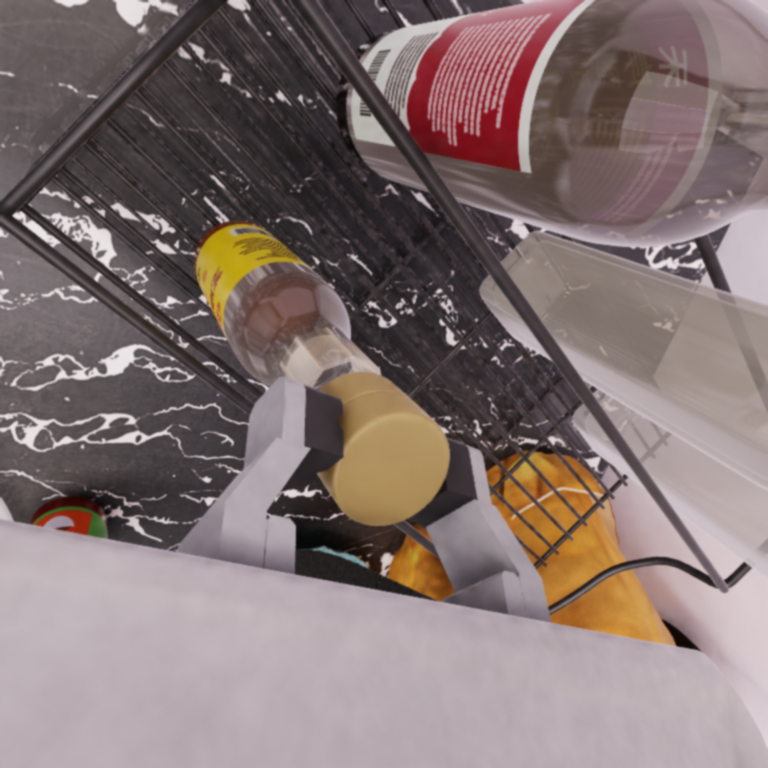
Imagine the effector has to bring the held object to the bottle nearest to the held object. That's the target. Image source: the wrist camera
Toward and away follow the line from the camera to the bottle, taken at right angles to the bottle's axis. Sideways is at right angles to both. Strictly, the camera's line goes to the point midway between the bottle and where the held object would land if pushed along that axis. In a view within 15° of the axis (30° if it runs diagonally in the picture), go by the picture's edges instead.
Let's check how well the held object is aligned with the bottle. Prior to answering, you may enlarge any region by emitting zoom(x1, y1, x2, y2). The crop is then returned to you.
zoom(270, 300, 490, 520)
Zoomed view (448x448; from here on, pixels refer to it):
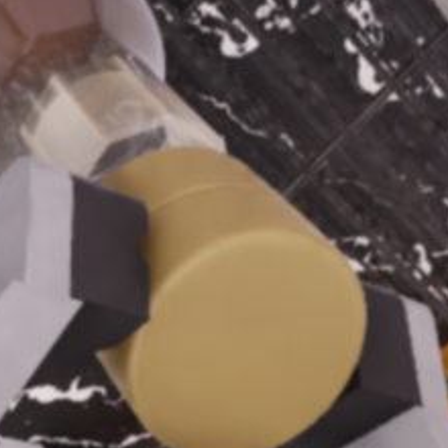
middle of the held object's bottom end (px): (170, 252)
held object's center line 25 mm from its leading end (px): (249, 346)
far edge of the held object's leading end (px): (228, 325)
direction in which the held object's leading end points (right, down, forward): [-0.39, -0.36, 0.85]
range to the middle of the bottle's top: 16.0 cm
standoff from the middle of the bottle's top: 7.1 mm
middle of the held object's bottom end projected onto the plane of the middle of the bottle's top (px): (152, 227)
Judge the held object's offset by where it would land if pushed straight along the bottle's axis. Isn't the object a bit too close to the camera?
No
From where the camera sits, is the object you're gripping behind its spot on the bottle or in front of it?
Behind
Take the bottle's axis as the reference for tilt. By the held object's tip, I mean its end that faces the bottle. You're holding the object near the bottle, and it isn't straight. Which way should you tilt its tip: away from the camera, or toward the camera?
toward
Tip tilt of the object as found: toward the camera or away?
As found, the tip is tilted 3° away from the camera.
